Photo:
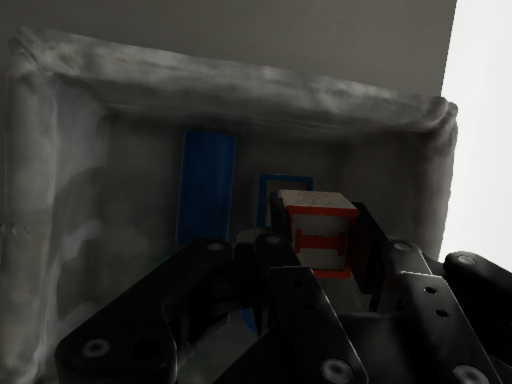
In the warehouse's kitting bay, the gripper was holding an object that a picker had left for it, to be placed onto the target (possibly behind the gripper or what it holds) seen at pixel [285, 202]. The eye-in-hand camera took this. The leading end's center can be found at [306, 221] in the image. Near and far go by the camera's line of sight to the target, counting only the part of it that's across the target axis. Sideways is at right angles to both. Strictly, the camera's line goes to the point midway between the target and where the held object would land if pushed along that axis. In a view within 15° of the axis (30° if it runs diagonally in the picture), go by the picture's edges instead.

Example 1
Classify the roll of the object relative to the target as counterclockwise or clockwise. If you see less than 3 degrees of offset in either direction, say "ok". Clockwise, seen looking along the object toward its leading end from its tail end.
ok

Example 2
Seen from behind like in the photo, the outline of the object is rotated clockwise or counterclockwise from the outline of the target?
counterclockwise

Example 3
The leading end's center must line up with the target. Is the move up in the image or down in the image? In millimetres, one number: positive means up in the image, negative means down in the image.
4.9

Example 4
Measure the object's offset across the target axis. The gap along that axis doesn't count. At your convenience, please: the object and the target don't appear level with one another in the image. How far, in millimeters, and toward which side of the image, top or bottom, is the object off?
Toward the bottom, 4.9 mm

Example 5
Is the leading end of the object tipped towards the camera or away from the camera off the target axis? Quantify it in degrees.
away, 3.8 degrees

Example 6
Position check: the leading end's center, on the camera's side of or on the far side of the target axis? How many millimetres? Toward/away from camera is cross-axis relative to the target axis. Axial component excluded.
far side, 6.3 mm

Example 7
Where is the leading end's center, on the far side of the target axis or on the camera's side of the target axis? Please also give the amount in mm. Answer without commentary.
far side, 6.3 mm

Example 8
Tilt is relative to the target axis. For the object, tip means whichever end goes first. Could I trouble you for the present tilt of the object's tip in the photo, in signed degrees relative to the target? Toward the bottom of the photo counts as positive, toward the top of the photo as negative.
-12.0°

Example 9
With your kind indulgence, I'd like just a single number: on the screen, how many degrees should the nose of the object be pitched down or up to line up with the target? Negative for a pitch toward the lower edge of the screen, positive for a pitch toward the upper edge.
-12.0°
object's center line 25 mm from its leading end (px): [316, 239]
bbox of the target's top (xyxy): [255, 172, 314, 231]
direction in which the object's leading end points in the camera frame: [-0.03, -0.22, 0.97]

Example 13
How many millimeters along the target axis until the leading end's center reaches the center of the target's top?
Can't tell exactly from nearly end-on: about 22 to 45 mm. A look from the side would settle it.
